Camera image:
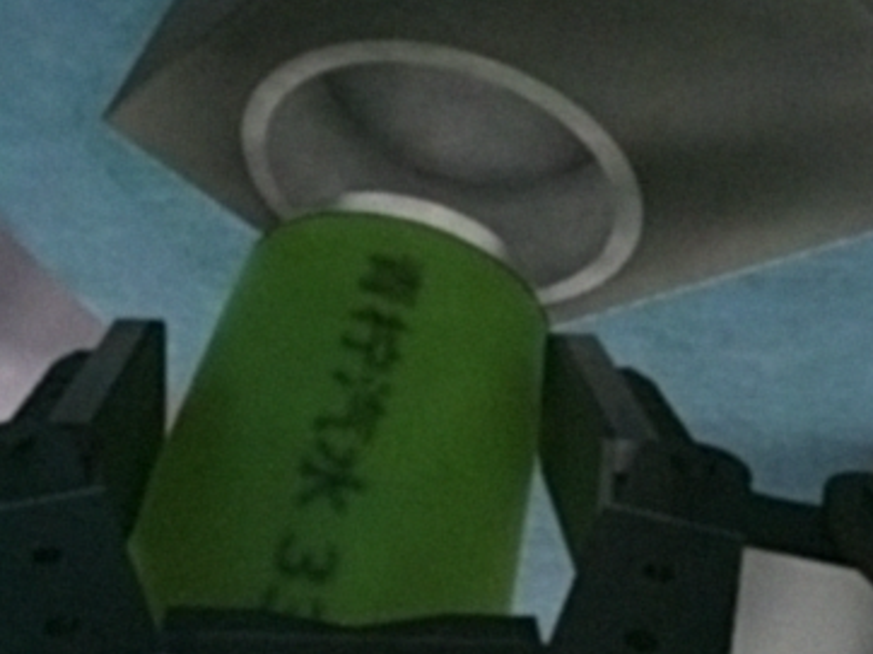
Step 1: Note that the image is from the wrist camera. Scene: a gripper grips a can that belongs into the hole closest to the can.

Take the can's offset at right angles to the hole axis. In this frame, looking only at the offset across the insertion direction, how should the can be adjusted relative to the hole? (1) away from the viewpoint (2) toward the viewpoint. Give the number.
2

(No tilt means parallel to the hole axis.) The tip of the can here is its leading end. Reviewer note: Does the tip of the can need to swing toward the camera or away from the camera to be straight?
The tip needs to swing 5° toward the camera.

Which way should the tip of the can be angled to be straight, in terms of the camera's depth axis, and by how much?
Toward the camera, 5°

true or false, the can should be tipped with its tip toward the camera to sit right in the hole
true
